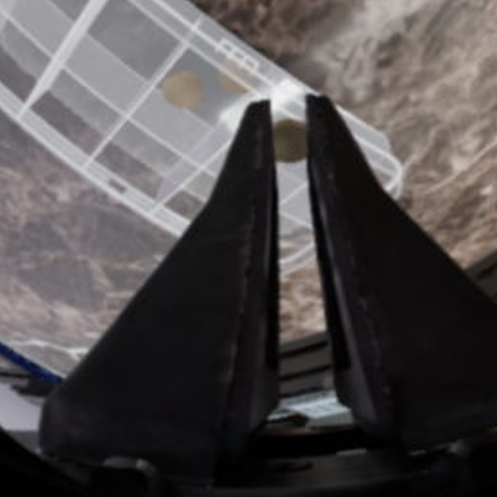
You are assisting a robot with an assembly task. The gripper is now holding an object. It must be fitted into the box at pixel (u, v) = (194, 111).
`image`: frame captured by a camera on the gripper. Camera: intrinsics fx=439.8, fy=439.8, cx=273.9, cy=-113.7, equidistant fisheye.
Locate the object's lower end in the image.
(289, 135)

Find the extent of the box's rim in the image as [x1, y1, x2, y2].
[128, 46, 268, 166]

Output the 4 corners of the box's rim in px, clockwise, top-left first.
(188, 46), (268, 102), (201, 166), (128, 117)

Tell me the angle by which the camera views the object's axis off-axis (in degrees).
36°

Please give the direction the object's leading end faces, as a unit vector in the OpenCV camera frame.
[-0.01, -0.05, 1.00]
